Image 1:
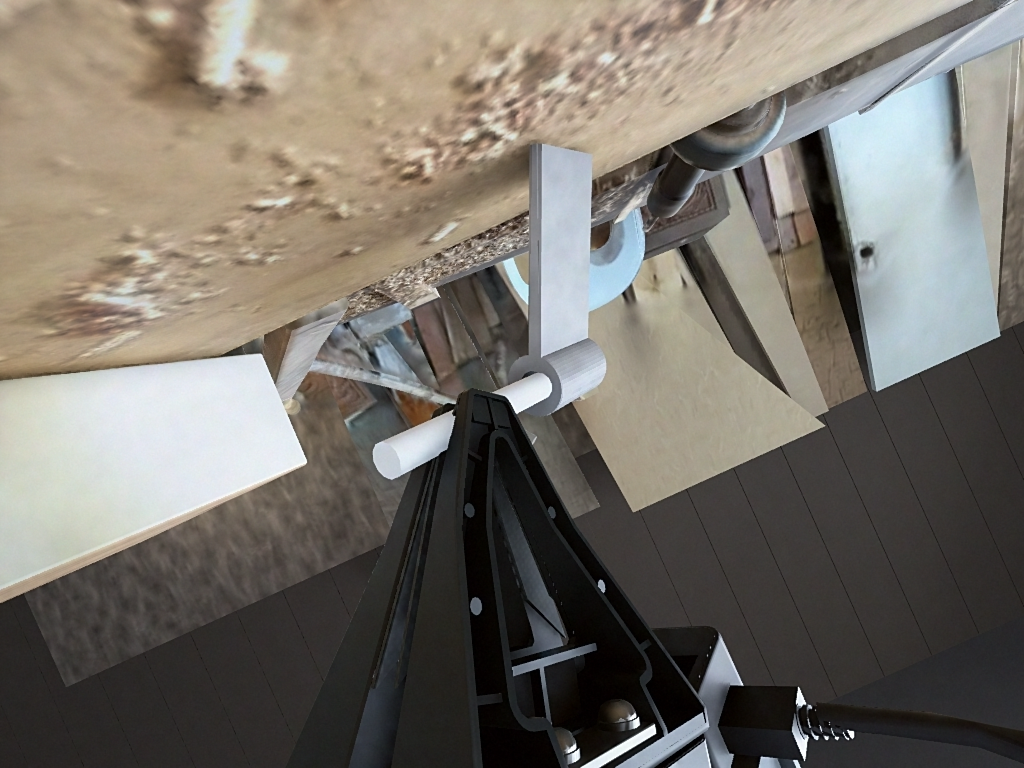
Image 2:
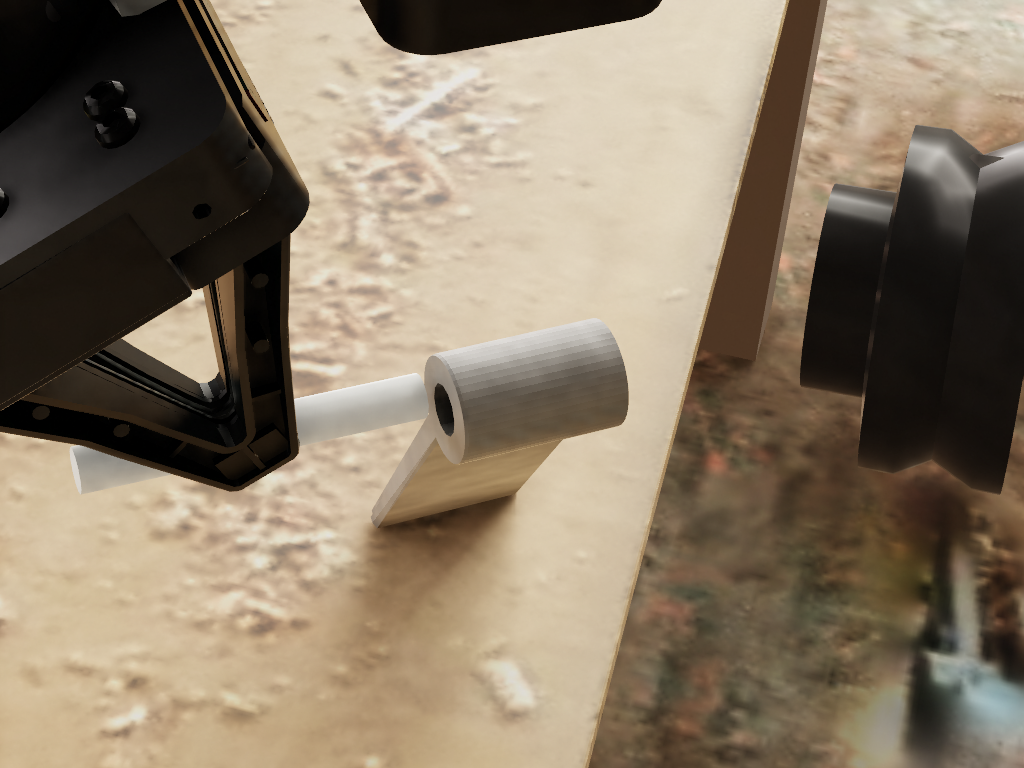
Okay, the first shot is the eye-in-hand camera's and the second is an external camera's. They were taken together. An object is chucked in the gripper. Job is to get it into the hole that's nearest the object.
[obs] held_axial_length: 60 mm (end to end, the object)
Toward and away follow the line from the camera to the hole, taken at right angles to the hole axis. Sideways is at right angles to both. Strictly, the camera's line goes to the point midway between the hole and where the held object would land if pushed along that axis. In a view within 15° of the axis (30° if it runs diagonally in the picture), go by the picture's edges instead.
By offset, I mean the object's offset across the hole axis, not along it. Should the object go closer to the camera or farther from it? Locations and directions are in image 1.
Farther
